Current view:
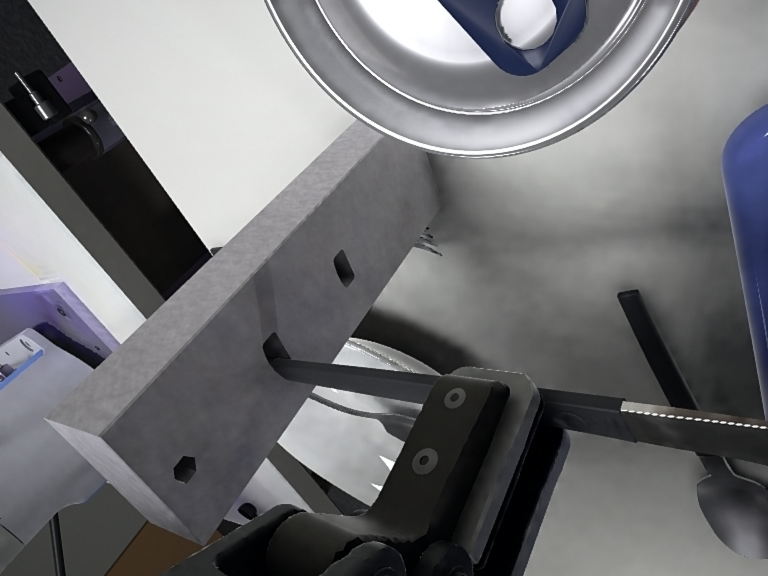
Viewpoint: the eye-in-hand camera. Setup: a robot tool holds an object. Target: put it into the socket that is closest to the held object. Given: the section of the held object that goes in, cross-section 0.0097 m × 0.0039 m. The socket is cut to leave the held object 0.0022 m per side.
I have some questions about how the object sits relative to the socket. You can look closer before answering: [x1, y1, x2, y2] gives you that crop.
[240, 320, 380, 460]
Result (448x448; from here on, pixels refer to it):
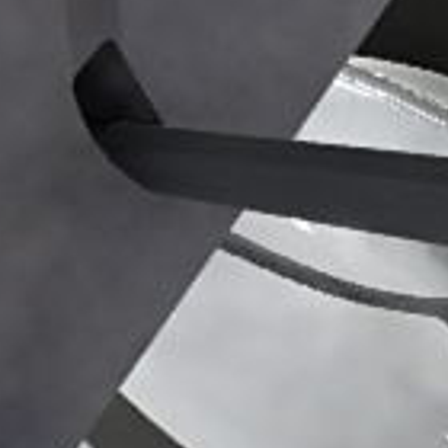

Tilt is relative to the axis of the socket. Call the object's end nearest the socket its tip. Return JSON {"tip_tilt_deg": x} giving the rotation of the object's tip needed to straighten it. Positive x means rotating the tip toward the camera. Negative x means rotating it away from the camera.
{"tip_tilt_deg": 9.6}

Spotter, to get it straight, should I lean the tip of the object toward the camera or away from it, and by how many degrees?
Toward the camera, 9.6°

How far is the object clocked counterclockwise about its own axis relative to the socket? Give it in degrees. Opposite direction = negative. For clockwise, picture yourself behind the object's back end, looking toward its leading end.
9.0

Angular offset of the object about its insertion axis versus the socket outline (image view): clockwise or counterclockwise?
counterclockwise

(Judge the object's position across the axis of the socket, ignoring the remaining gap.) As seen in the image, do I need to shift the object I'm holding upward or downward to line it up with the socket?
upward

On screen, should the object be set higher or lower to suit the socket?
higher

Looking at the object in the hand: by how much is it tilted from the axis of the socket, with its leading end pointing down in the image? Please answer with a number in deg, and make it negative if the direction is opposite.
0.7
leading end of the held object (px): (125, 157)
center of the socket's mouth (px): (116, 110)
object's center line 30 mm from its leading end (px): (327, 188)
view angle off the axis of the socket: 46.8°
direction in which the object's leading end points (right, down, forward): [-0.74, 0.00, 0.68]
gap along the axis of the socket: 2.3 mm
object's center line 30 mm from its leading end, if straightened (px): (362, 197)
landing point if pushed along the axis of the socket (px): (109, 154)
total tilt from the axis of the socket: 9.7°
